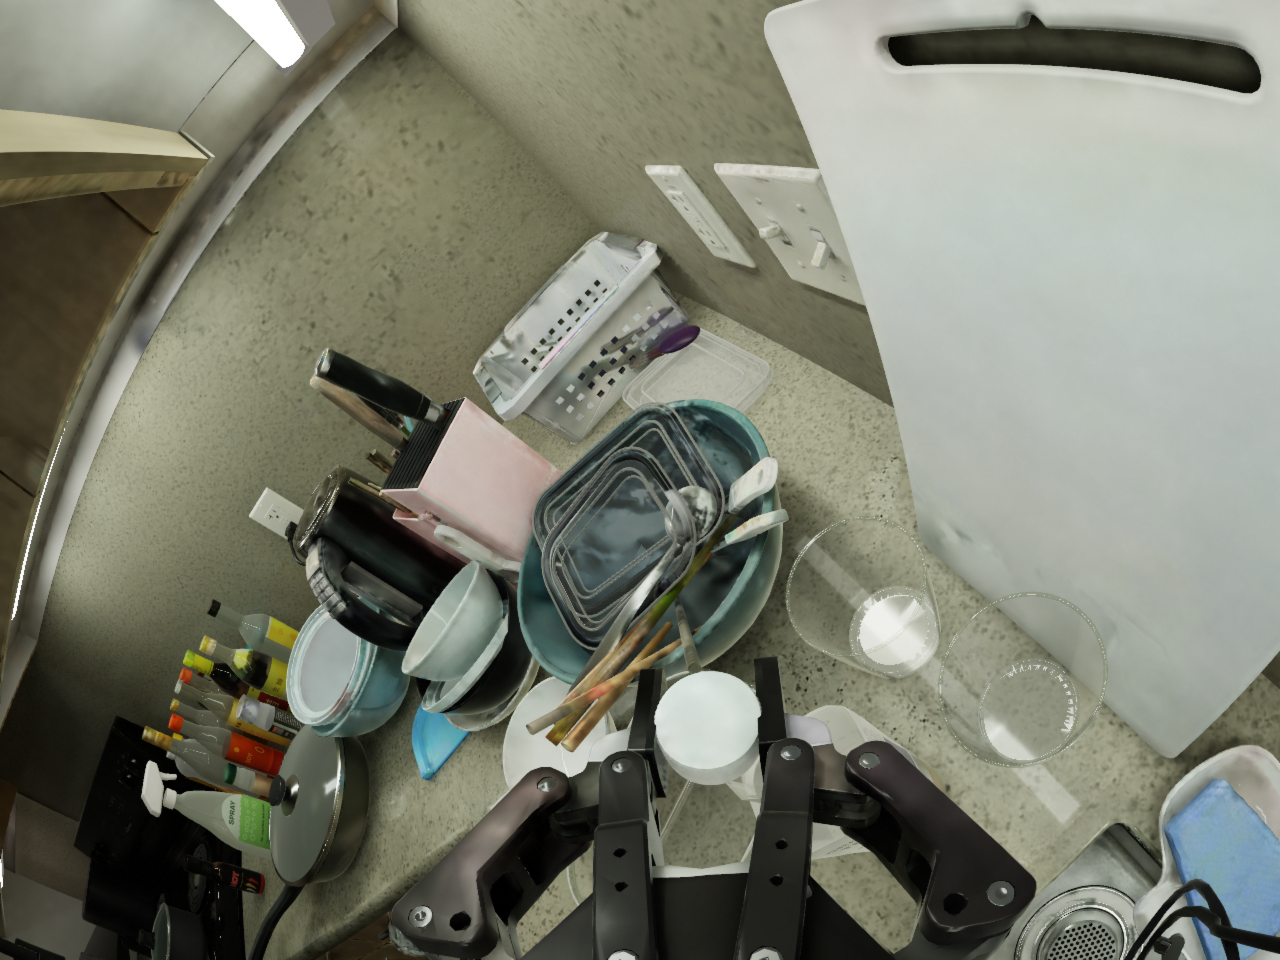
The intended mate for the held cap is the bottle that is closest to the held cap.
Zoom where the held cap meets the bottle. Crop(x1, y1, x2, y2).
crop(660, 660, 870, 870)
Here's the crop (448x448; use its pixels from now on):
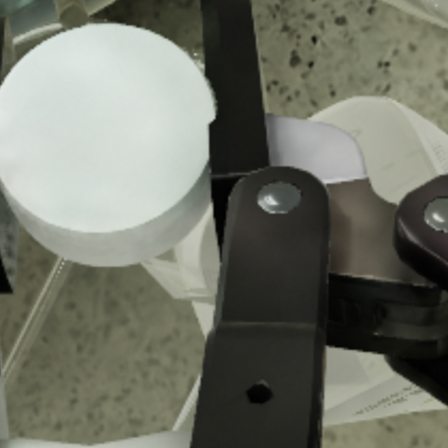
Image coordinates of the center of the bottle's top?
(200, 228)
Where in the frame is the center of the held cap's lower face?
(112, 164)
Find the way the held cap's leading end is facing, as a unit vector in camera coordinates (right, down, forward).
[0.19, 0.68, 0.70]
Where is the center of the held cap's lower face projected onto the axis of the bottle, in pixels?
(76, 192)
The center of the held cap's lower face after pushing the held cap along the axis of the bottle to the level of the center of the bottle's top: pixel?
(232, 204)
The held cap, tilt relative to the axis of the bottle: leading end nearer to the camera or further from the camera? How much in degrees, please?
23° further
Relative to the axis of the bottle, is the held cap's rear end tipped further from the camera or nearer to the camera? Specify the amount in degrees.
23° nearer
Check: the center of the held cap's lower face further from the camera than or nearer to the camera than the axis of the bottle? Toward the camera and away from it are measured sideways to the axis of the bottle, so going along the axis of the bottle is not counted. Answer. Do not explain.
nearer
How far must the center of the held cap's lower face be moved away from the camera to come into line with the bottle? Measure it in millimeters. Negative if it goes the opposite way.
4.2
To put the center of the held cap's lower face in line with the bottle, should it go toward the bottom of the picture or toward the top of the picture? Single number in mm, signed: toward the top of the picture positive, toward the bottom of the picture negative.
-5.4
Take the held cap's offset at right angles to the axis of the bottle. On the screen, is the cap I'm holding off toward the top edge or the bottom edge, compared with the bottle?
top
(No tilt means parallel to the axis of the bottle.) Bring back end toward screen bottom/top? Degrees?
Toward screen bottom, 15°
